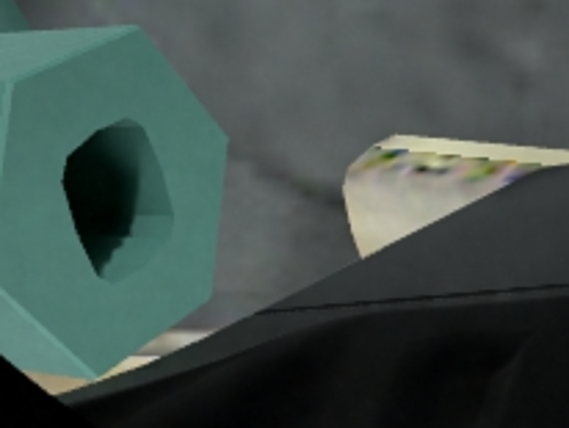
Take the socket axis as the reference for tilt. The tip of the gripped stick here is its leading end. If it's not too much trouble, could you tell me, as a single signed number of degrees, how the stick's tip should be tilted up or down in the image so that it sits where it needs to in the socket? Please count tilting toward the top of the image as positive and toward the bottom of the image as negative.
-4°
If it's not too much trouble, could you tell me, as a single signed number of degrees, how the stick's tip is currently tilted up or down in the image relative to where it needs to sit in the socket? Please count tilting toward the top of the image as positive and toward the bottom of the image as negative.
+4°
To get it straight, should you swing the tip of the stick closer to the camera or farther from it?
closer
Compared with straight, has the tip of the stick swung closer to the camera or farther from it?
farther
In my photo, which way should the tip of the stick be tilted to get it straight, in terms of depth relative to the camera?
Toward the camera
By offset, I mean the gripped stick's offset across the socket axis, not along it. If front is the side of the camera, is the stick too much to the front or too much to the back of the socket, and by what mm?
Too much to the back, 7.8 mm.
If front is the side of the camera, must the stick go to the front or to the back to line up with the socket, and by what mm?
To the front, 7.8 mm.
